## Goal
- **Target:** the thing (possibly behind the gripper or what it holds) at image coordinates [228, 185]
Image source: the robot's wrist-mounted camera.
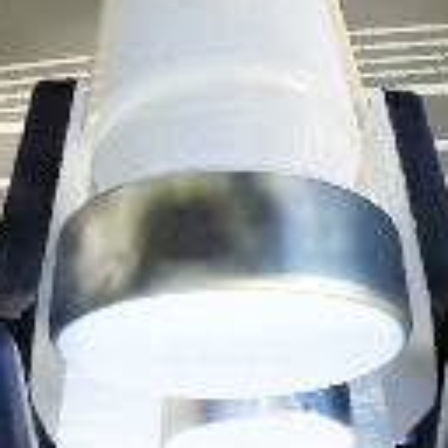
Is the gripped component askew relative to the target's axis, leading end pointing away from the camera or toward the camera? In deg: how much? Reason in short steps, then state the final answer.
If it were straight, the gripped component would be seen about 56° from end-on
It's seen about 64° from end-on
Its rear end leans 64 - 56 = 8° away from the camera, so its leading end points toward the camera
Final answer: 8° toward
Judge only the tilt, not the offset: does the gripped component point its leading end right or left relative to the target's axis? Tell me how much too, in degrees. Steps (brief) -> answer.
Leading end at (228, 257)
10 mm back along its center line: (230, 329)
If it were straight, that would be at (231, 324)
The difference has a component of 1.9 px left
At about 8.16 px/mm, that's 1.9 / 8.16 = 0.2 mm
Its rear end leans asin(0.2 / 10) = 1° that way, so its leading end points right
Final answer: 1° right
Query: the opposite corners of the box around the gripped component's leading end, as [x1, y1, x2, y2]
[56, 162, 399, 317]
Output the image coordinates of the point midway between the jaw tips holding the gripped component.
(225, 117)
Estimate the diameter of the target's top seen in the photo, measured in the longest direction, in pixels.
296
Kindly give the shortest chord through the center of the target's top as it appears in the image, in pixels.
193
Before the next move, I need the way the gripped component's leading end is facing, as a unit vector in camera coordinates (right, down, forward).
[-0.01, -0.83, 0.56]
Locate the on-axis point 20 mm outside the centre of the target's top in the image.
(234, 308)
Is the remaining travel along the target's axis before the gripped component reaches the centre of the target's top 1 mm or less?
No
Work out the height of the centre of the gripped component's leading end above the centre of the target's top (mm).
12.2
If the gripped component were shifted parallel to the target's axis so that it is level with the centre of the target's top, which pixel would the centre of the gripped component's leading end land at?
(224, 185)
